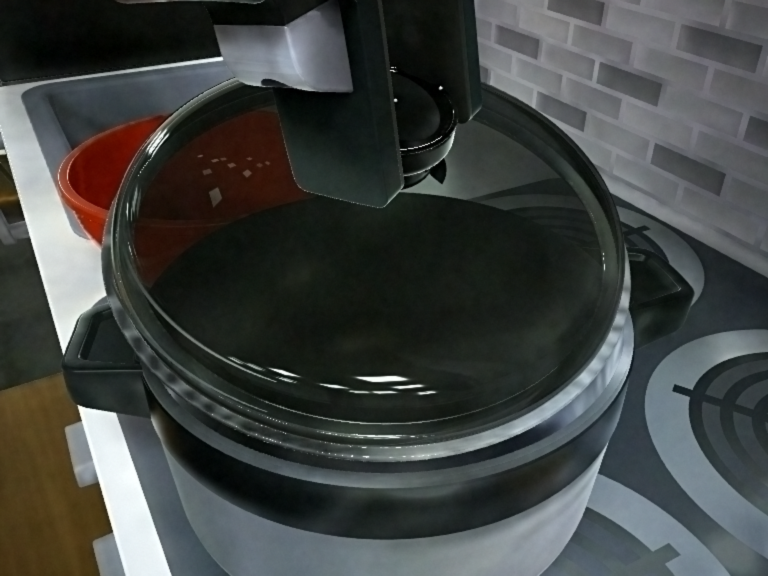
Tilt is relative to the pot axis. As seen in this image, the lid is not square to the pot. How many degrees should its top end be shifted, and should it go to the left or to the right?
5 degrees, to the left
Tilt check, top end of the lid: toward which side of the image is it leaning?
Right
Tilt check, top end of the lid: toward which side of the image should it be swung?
Left
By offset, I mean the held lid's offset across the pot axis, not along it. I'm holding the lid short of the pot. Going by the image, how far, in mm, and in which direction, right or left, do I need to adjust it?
1 mm, right
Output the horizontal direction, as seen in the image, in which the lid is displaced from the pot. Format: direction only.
left
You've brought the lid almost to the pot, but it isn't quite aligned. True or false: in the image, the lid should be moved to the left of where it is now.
False
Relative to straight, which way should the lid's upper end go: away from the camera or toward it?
Its upper end should go away from the camera.
